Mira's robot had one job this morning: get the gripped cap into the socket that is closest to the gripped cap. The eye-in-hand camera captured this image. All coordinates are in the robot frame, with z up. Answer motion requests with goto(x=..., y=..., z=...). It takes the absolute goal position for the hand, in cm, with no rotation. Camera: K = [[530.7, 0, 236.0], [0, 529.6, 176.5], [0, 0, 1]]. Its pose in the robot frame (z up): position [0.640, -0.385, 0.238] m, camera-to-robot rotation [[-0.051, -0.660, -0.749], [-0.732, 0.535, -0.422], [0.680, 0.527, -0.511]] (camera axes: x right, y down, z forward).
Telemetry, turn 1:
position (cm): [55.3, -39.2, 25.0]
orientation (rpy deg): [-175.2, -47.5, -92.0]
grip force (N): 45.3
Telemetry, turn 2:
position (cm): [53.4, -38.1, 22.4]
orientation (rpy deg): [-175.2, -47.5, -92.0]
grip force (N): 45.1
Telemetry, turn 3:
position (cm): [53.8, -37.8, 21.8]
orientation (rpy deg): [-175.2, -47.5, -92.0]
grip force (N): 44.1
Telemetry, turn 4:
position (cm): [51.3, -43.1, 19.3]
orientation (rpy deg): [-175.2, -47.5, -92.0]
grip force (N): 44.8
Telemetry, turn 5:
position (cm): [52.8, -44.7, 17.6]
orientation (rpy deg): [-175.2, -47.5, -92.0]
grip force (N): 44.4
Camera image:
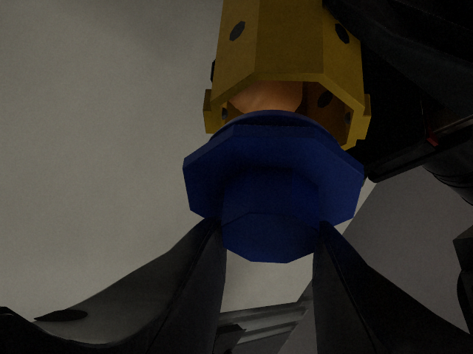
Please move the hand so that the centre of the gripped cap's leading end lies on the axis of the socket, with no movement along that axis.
goto(x=52.0, y=-45.0, z=17.7)
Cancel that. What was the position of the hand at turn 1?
[55.3, -39.2, 25.0]
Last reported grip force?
44.4 N
